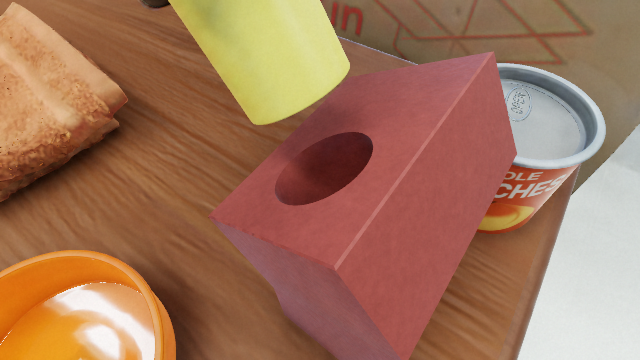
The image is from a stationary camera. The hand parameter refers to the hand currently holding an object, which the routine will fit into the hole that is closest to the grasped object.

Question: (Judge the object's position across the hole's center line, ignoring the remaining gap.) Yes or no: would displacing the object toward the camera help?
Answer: Yes
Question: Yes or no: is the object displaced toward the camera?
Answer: No
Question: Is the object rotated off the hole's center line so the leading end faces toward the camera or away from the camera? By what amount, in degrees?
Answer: toward, 1.1 degrees
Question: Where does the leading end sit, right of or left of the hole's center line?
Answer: right
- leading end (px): (299, 92)
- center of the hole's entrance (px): (321, 165)
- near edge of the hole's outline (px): (336, 192)
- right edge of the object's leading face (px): (348, 62)
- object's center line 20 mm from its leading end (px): (257, 18)
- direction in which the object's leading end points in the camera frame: [0.47, 0.74, 0.49]
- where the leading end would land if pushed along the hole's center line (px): (333, 151)
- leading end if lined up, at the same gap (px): (285, 105)
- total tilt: 1.1 degrees
